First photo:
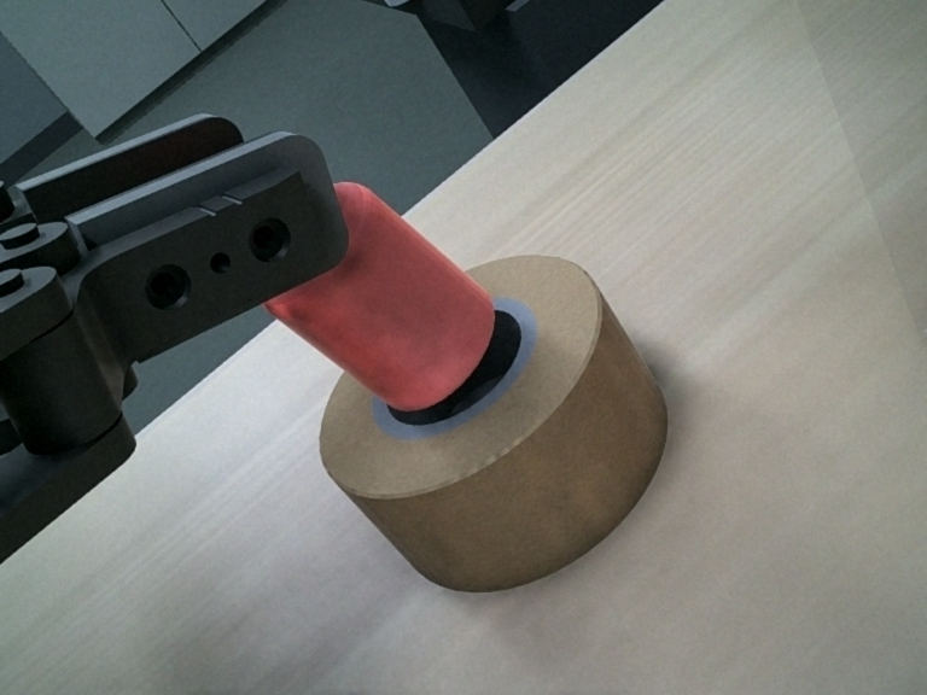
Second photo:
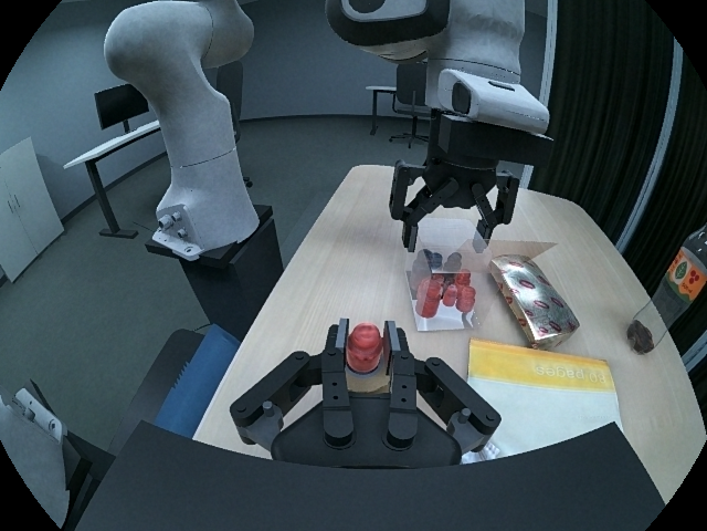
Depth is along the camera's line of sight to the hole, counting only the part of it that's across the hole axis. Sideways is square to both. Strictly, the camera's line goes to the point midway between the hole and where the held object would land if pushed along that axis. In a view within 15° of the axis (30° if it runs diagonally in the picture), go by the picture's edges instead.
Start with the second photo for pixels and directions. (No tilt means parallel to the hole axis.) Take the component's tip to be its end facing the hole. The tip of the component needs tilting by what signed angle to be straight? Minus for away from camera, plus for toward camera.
+12°
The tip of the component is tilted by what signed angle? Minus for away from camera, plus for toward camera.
-12°
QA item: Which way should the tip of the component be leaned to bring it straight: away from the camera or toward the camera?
The tip should be leaned 12° toward the camera.
